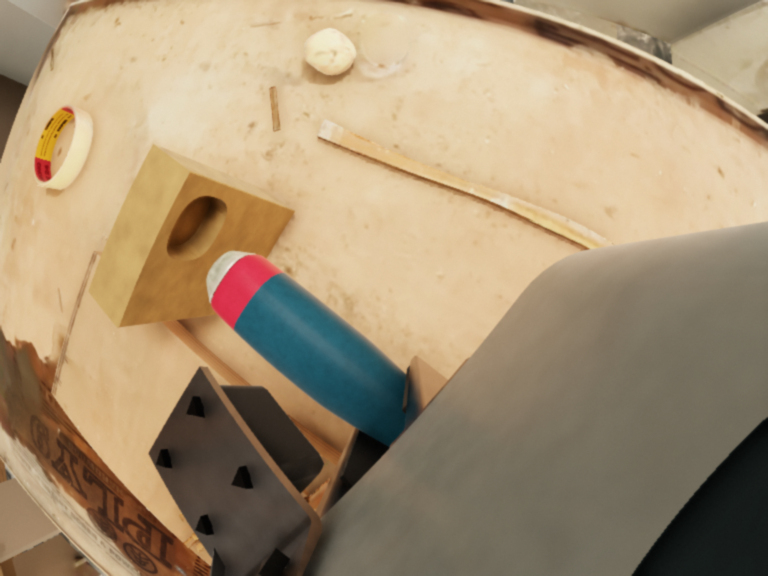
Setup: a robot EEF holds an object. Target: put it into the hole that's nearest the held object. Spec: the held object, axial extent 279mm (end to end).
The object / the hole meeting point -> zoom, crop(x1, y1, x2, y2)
crop(40, 130, 430, 520)
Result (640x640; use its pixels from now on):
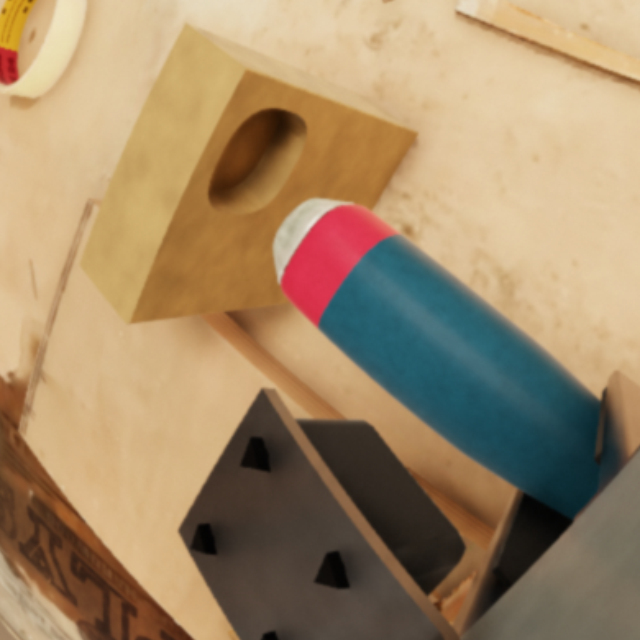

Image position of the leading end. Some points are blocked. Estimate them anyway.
(294, 223)

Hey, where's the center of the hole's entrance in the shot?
(259, 163)

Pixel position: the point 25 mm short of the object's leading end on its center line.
(362, 283)

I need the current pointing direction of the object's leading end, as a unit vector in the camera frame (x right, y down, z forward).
[-0.78, -0.62, 0.02]

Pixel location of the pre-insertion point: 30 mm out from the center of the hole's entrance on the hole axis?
(328, 220)

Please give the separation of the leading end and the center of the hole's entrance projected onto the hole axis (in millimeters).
23

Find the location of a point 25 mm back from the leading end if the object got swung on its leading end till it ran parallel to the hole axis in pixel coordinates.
(360, 277)

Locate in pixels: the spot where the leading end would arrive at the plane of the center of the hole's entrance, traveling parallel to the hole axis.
(242, 177)

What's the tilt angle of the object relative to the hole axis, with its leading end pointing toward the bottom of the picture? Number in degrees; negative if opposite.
-2

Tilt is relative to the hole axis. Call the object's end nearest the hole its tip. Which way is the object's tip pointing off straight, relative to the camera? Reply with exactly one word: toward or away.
toward

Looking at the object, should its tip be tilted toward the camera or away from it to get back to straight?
away
